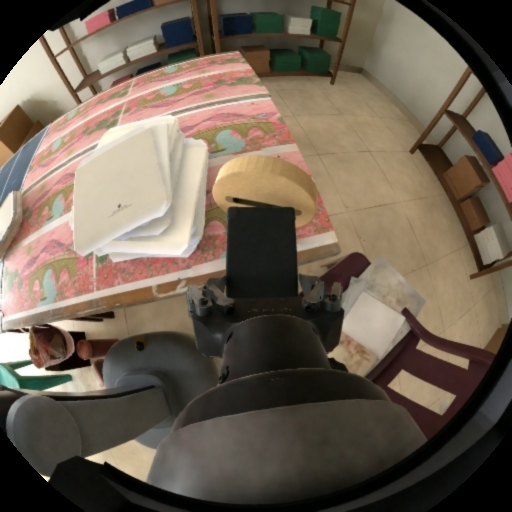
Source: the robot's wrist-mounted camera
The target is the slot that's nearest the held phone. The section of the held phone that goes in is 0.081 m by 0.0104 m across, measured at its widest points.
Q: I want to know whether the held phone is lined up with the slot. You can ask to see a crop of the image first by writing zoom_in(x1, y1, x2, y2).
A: zoom_in(150, 160, 350, 360)
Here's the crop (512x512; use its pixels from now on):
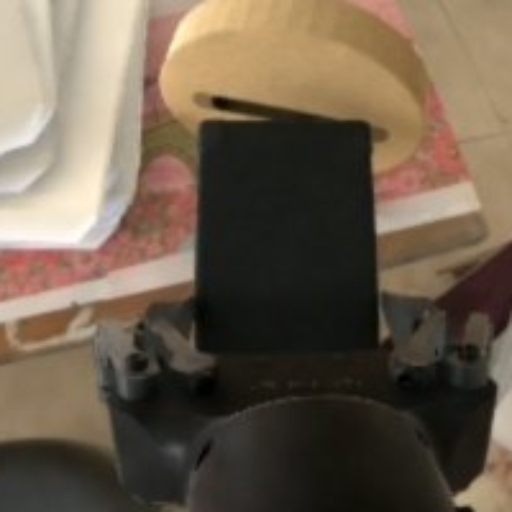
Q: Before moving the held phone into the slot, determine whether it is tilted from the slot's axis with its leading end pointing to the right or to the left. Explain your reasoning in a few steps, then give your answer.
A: Leading end at (284, 120)
50 mm back along its center line: (286, 223)
If it were straight, that would be at (260, 218)
The difference has a component of 26.1 px to the right
At about 2.3 px/mm, that's 26.1 / 2.3 = 11.3 mm
Its tail end leans asin(11.3 / 50) = 13° that way, so its leading end points to the left
=> Left
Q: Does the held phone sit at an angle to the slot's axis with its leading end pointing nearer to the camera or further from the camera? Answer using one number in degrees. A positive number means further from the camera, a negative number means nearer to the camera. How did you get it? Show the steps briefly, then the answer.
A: If it were straight, the held phone would be seen about 60° from end-on
It's seen about 64° from end-on
Its tail end leans 64 - 60 = 4° further from the camera, so its leading end points nearer to the camera
=> -4
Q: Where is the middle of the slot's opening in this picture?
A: (289, 116)
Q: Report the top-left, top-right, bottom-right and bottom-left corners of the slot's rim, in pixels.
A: (210, 95), (371, 127), (366, 139), (212, 108)
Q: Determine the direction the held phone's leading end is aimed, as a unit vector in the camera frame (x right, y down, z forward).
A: [-0.01, -0.98, 0.22]
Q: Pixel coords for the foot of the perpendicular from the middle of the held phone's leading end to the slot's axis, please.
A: (283, 142)
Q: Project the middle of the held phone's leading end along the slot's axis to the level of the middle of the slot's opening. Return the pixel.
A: (291, 93)
